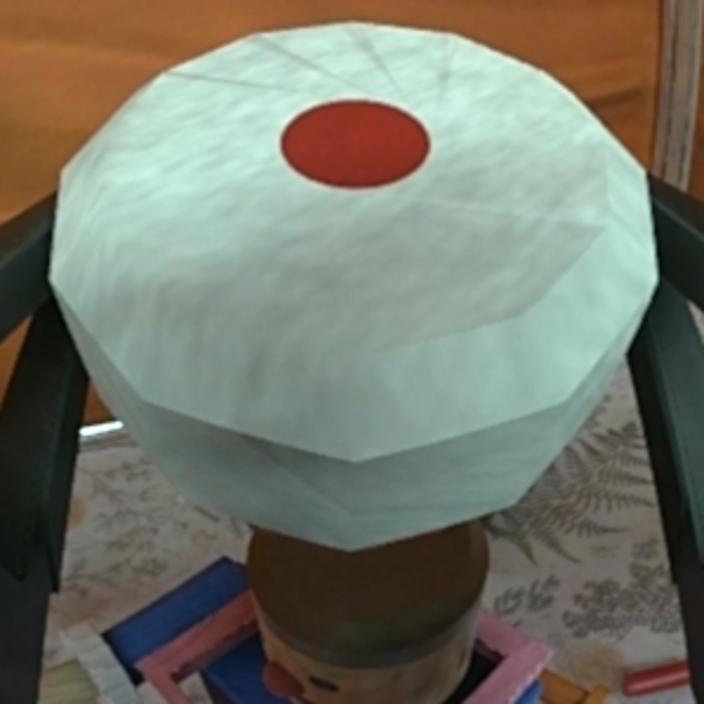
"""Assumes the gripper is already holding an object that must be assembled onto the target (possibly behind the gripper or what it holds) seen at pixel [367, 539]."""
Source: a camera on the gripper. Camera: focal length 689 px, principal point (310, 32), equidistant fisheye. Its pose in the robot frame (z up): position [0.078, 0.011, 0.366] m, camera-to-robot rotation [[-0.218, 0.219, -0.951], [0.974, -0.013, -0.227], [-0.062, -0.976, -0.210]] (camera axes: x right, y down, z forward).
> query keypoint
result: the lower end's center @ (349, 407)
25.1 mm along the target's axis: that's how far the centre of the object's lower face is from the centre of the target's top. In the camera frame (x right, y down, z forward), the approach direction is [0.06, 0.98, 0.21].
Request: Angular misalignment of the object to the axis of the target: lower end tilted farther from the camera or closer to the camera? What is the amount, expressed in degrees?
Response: Farther, 15°
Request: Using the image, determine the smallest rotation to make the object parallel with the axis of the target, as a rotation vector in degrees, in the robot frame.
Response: [5, -15, 0]
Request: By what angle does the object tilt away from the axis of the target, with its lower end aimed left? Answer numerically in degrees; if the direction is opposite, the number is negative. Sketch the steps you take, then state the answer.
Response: Lower end at (349, 407)
50 mm back along its center line: (354, 203)
If it were straight, that would be at (336, 151)
The difference has a component of 15.2 px right
At about 7.37 px/mm, that's 15.2 / 7.37 = 2.1 mm
Its top leans asin(2.1 / 50) = 2° that way, so its lower end points left
Answer: 2
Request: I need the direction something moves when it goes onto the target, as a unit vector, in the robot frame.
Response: [0.00, 0.00, -1.00]
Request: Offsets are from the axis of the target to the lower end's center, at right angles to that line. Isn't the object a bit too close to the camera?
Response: No
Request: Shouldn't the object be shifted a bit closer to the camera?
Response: Yes
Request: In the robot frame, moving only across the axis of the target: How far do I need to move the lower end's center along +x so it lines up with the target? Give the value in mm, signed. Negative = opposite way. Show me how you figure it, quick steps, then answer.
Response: Move right ≈ 2.3 mm, along [-0.19, 0.98, 0.00]
Move farther from the camera ≈ -12.1 mm, along [-0.98, -0.19, 0.00]
x: 2.3 × -0.19 + -12.1 × -0.98 = 11.4 mm
Answer: 11.4
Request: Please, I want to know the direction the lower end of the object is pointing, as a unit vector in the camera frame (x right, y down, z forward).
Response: [0.03, 0.89, 0.46]
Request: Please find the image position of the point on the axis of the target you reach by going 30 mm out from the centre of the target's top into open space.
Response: (364, 435)
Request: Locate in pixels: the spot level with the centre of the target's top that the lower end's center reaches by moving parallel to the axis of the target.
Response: (353, 493)
